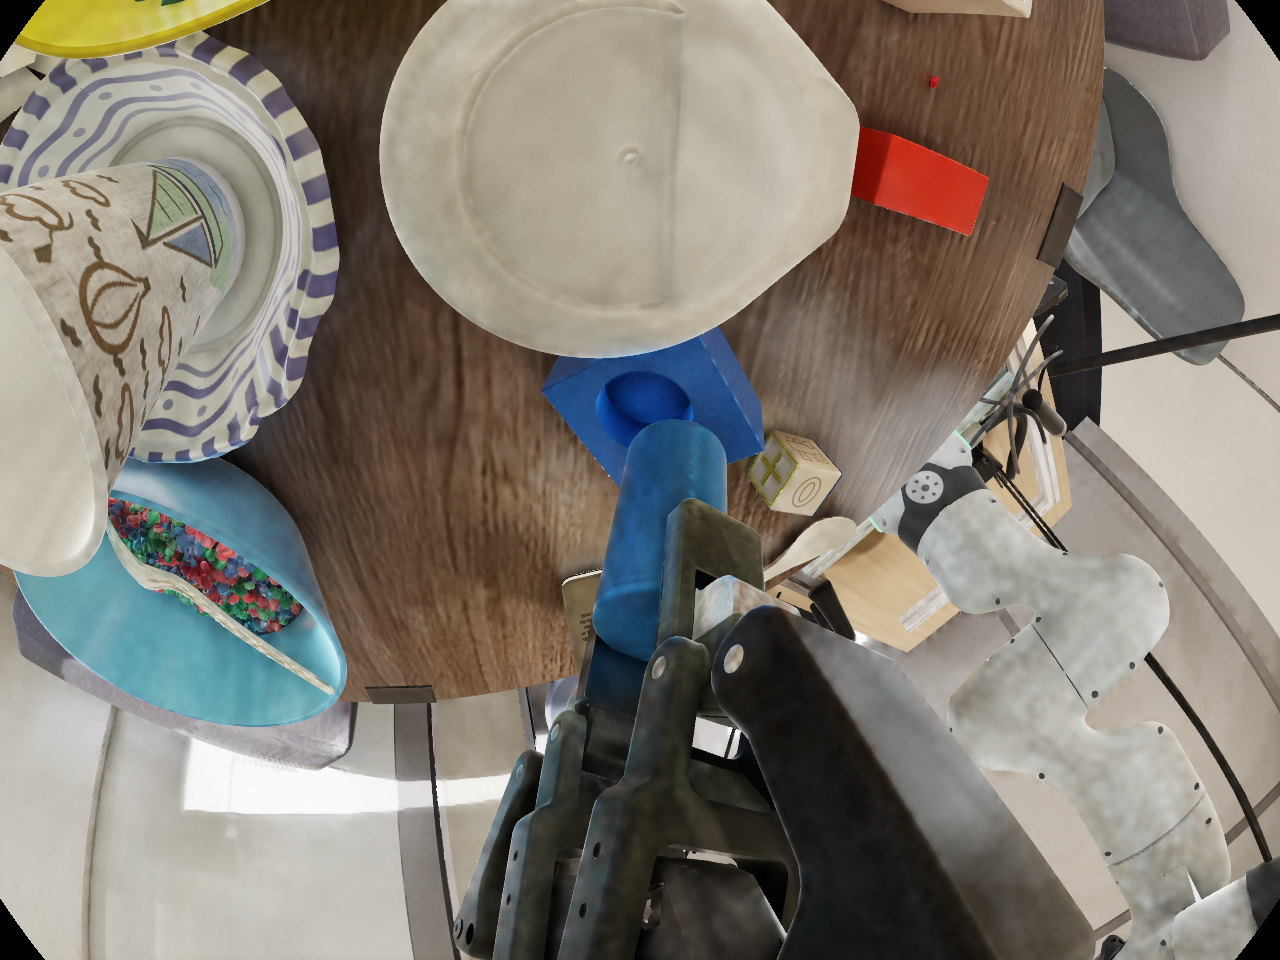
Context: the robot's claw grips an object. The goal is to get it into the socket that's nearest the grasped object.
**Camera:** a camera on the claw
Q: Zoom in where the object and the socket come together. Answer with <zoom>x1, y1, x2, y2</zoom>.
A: <zoom>490, 260, 830, 600</zoom>
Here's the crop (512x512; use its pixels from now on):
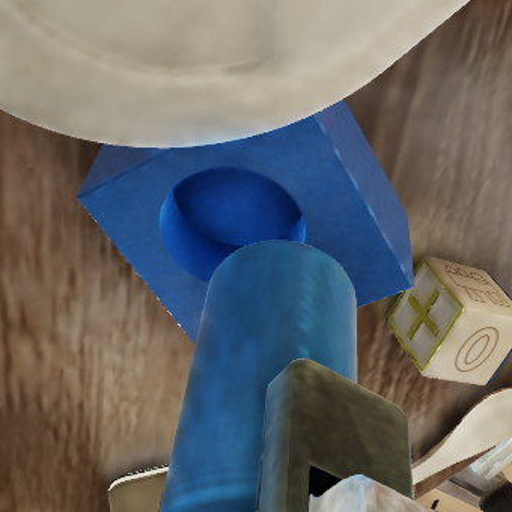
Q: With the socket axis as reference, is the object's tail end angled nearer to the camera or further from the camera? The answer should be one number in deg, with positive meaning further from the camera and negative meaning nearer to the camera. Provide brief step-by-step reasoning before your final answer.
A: Leading end at (281, 300)
20 mm back along its center line: (274, 369)
If it were straight, that would be at (273, 372)
The difference has a component of 2.9 px nearer to the camera
At about 3.97 px/mm, that's 2.9 / 3.97 = 0.7 mm
Its tail end leans asin(0.7 / 20) = 2° that way, so its leading end points further from the camera
Answer: -2
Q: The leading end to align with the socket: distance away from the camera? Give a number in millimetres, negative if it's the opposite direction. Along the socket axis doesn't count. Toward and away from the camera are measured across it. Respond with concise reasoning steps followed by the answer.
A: Leading end at (281, 300), socket at (231, 230)
Gap along the axis ≈ 23.0 mm
Pushed straight in, it lands at (288, 233)
Its miss has a component of 5.9 px nearer to the camera
Scale that way ≈ 3.7 px/mm
Offset = 5.9 / 3.7 = 1.6 mm
Answer: 1.6
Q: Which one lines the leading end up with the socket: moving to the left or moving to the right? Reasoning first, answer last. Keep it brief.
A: Leading end at (281, 300), socket at (231, 230)
Gap along the axis ≈ 23.0 mm
Pushed straight in, it lands at (288, 233)
Its miss has a component of 56.6 px to the right
Scale that way ≈ 4.54 px/mm
Offset = 56.6 / 4.54 = 12.5 mm
Answer: left
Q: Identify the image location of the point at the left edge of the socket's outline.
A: (159, 219)
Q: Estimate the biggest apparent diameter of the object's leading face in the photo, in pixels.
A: 149
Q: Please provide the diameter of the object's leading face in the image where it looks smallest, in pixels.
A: 117
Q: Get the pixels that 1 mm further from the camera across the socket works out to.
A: 3.7
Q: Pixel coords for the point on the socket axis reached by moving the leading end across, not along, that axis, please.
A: (218, 296)
